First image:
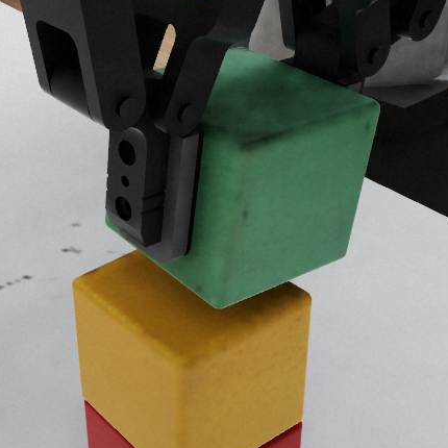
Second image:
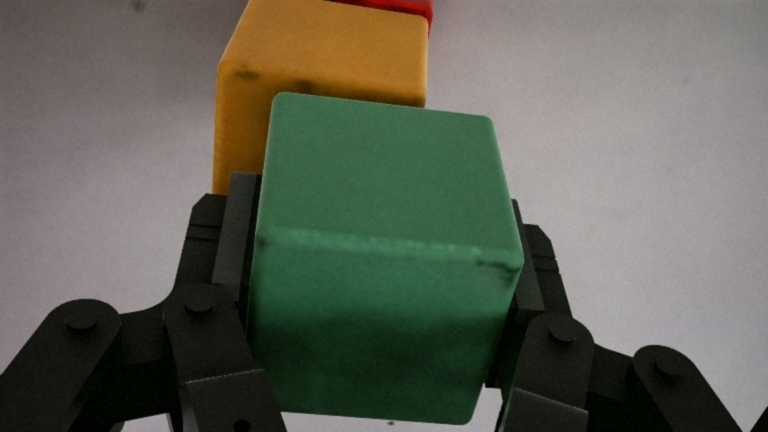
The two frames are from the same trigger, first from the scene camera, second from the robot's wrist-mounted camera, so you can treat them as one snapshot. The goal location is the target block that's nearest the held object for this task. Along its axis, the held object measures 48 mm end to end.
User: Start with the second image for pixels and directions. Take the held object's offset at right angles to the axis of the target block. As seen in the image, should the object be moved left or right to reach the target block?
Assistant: Left

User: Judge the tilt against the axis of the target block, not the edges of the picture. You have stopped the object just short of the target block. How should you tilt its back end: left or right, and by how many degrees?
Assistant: Left, 5°

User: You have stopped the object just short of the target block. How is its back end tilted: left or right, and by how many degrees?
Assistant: Right, 5°

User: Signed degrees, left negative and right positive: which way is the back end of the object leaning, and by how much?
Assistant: +5°

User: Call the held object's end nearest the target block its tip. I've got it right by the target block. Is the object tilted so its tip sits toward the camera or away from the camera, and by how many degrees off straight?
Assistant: Tip toward the camera, 3°

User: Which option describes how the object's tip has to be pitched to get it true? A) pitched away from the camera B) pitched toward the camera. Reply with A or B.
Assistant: A
